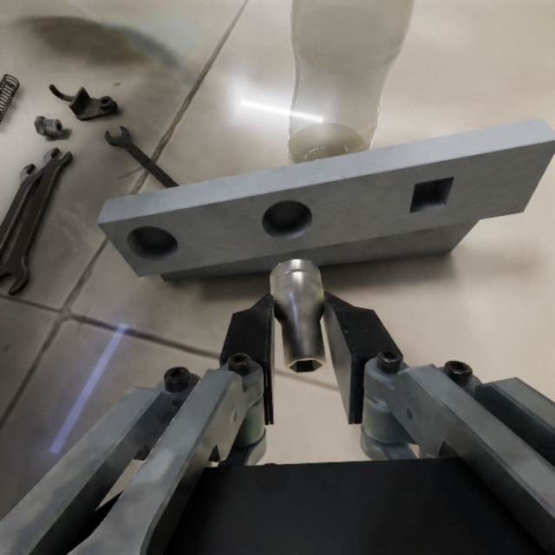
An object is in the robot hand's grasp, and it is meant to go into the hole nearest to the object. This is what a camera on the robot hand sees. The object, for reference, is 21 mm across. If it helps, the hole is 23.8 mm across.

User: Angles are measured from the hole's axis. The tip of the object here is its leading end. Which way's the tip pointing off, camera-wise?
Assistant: Toward the camera.
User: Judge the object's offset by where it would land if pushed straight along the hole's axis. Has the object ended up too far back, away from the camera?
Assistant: Yes
